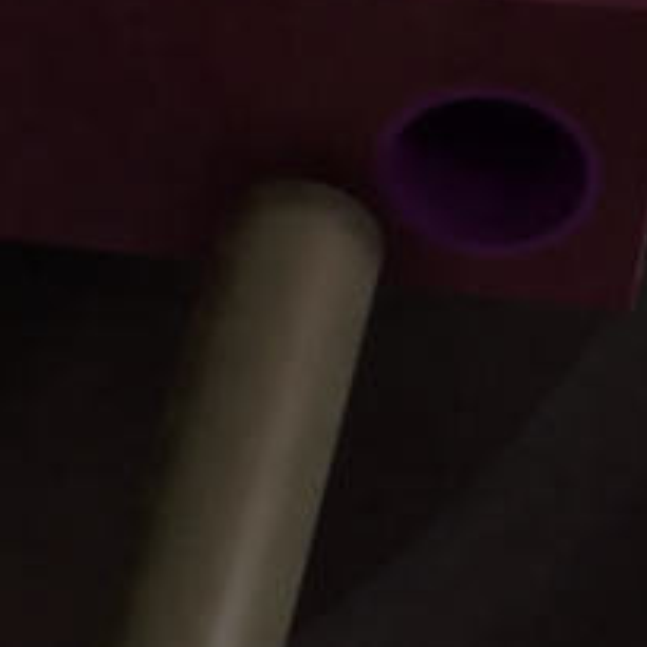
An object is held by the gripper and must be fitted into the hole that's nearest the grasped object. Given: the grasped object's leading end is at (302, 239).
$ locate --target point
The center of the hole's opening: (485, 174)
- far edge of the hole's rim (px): (466, 243)
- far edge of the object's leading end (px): (292, 294)
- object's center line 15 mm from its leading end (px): (250, 426)
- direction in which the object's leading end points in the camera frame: [0.27, -0.82, 0.50]
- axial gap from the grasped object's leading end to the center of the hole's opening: 3.0 mm
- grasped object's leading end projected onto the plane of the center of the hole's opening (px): (310, 205)
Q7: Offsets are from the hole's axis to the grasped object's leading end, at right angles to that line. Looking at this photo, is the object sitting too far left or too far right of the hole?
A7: It's sitting too far left.
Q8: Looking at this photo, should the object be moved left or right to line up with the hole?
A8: It should be moved right.
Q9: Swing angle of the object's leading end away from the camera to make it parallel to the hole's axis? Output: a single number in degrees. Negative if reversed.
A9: 0.6
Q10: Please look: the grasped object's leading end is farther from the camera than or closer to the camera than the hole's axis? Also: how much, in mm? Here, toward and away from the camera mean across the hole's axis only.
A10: 5.3 mm farther
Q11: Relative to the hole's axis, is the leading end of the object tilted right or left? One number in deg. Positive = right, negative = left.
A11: 0.9
